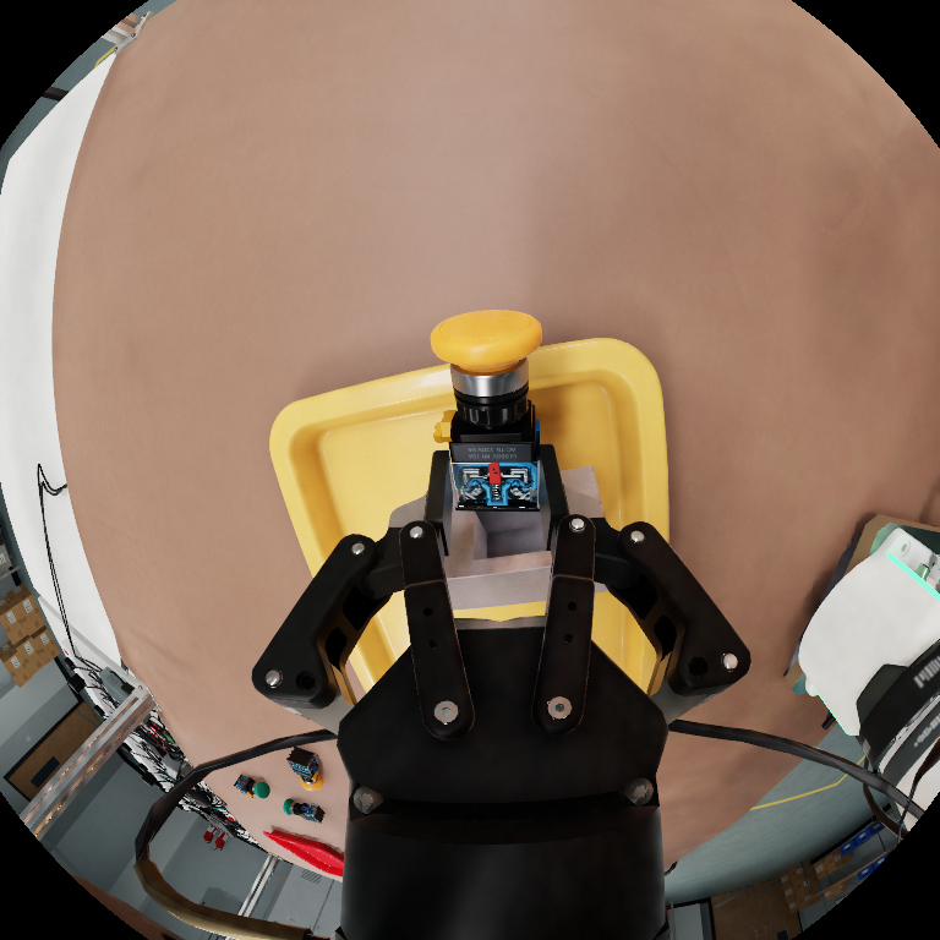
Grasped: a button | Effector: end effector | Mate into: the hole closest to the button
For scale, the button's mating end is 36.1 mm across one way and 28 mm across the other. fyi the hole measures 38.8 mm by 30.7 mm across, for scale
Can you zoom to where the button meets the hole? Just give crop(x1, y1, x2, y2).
crop(330, 270, 760, 700)
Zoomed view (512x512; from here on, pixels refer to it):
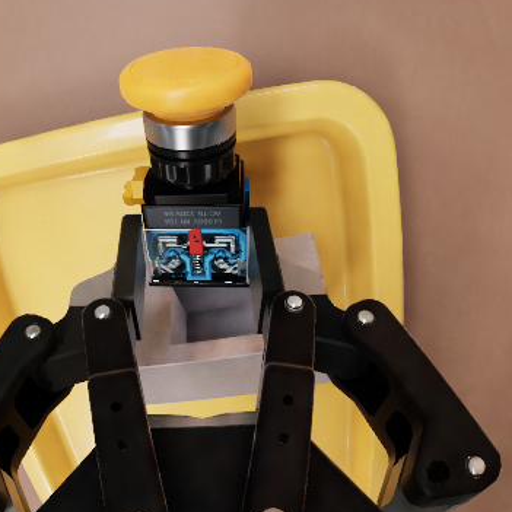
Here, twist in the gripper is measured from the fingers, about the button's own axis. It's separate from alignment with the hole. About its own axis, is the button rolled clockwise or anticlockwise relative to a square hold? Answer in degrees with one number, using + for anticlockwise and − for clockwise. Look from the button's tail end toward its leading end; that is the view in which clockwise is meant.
-7
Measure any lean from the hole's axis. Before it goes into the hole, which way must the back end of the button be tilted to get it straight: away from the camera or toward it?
The back end must be tilted 8° toward the camera.
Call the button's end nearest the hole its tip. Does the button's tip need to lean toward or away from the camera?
It needs to lean away from the camera.
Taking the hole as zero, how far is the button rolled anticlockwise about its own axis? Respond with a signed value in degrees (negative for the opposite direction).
-5
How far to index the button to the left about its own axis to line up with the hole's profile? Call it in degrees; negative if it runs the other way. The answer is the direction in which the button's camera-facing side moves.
-5
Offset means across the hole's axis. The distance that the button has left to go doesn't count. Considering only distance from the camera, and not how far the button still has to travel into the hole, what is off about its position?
It is too far from the camera
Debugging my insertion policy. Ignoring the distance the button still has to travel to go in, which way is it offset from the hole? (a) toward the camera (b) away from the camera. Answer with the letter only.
b
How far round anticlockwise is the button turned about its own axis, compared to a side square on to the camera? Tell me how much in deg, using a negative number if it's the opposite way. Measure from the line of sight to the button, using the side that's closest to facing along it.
-7
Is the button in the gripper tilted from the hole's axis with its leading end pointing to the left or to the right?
left
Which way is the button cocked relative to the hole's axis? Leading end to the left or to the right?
left
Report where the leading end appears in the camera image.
[201, 260]
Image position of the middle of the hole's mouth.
[214, 307]
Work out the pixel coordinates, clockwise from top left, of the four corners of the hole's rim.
[170, 284], [255, 270], [262, 332], [170, 345]
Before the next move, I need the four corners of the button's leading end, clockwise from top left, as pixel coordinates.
[160, 237], [249, 237], [249, 288], [149, 286]
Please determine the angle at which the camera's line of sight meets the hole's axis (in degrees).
32
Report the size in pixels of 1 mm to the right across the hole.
2.3
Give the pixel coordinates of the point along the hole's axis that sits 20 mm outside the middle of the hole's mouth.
[203, 282]
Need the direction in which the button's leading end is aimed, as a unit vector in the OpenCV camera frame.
[0.11, 0.76, 0.64]
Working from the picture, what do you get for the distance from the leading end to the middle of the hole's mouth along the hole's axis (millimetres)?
30.1
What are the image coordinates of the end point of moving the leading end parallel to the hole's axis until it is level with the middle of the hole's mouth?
[217, 300]
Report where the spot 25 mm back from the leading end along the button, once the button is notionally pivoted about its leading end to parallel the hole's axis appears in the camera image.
[184, 219]
